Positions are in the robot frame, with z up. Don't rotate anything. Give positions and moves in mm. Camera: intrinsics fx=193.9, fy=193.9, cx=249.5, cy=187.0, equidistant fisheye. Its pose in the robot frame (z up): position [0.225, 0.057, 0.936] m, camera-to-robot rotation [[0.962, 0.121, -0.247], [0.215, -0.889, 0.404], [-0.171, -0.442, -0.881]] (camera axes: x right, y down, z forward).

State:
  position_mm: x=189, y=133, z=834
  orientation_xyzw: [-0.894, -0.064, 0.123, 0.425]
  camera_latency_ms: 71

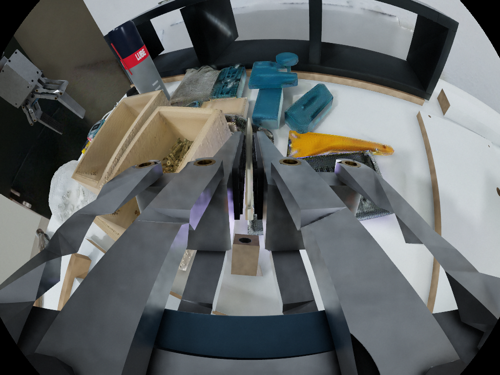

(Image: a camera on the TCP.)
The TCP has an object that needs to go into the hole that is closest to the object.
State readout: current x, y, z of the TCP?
x=189, y=133, z=834
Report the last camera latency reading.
71 ms
